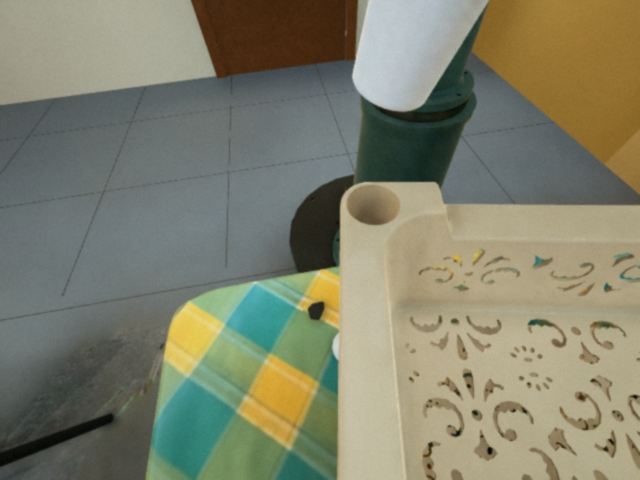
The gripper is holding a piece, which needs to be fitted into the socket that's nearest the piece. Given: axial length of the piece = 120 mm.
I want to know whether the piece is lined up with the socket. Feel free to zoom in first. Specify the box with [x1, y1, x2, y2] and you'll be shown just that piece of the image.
[210, 0, 550, 340]
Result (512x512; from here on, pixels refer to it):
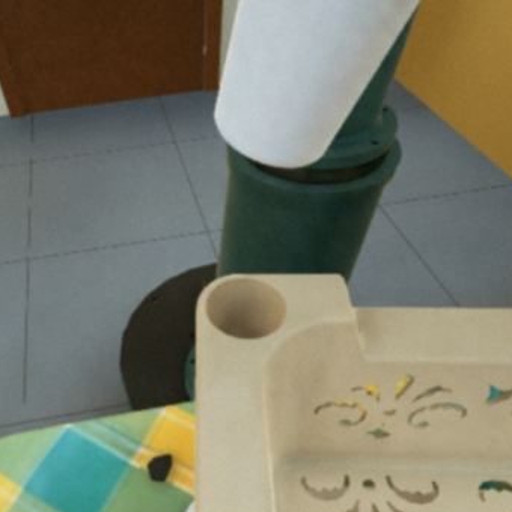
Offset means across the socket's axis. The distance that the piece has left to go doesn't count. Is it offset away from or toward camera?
Toward
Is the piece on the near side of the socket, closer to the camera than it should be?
Yes
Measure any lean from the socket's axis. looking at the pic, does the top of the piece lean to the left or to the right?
right
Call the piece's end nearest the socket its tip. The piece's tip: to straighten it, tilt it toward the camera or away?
Toward, by 4°.
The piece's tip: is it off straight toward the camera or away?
Away, by 4°.
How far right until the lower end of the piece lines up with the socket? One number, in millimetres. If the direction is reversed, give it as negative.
0.5
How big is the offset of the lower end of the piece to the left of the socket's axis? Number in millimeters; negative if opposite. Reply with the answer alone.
0.5
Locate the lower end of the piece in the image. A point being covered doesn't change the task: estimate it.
[269, 129]
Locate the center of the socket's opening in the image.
[245, 307]
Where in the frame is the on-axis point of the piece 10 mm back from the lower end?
[306, 42]
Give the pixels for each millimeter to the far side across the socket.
3.7
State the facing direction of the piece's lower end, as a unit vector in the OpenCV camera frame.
[-0.17, 0.46, 0.87]
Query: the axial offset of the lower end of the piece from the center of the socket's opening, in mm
35.6 mm
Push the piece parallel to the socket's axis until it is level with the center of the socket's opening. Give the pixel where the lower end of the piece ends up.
[242, 312]
